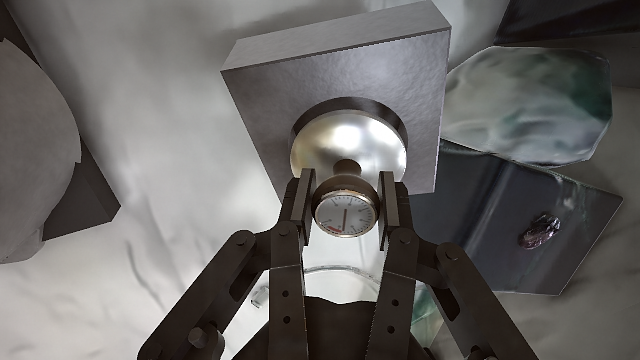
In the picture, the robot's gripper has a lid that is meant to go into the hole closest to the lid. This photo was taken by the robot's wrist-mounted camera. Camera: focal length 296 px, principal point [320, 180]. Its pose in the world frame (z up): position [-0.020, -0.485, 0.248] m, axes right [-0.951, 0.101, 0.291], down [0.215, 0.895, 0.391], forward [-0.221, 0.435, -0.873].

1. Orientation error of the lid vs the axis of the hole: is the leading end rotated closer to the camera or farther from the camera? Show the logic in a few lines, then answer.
Leading end at [347, 162]
30 mm back along its center line: [345, 193]
If it were straight, that would be at [349, 198]
The difference has a component of 4.7 px closer to the camera
At about 1.18 px/mm, that's 4.7 / 1.18 = 4.0 mm
Its tail end leans asin(4.0 / 30) = 8° that way, so its leading end points farther from the camera
=> Farther
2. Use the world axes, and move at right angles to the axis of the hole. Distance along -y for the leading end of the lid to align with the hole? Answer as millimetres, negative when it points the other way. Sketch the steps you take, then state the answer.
Move right ≈ 0.3 mm, along [-0.94, 0.01, 0.35]
Move farther from the camera ≈ -3.9 mm, along [-0.11, 0.94, -0.32]
y: 0.3 × 0.01 + -3.9 × 0.94 = -3.7 mm
=> 3.7
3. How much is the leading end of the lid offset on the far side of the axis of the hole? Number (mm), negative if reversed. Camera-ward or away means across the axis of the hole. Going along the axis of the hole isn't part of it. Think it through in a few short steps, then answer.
Leading end at [347, 162], hole at [347, 149]
Gap along the axis ≈ 8.0 mm
Pushed straight in, it lands at [346, 154]
Its miss has a component of 4.5 px farther from the camera
Scale that way ≈ 1.18 px/mm
Offset = 4.5 / 1.18 = 3.8 mm
=> 3.8
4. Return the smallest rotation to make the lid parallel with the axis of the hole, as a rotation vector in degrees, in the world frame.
[-7, -3, 4]
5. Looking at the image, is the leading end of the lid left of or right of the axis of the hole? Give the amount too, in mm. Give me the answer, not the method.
0.3 mm left
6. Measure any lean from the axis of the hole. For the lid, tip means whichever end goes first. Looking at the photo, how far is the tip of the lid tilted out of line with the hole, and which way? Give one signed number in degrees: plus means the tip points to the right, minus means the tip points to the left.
3°
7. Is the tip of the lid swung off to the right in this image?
Yes.
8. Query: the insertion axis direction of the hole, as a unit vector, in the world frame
[-0.34, -0.34, -0.88]
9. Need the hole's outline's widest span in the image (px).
120
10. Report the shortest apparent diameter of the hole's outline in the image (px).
92
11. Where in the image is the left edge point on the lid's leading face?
[291, 164]
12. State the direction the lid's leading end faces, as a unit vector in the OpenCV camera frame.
[0.10, -0.62, 0.78]
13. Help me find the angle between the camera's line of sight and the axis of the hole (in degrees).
40
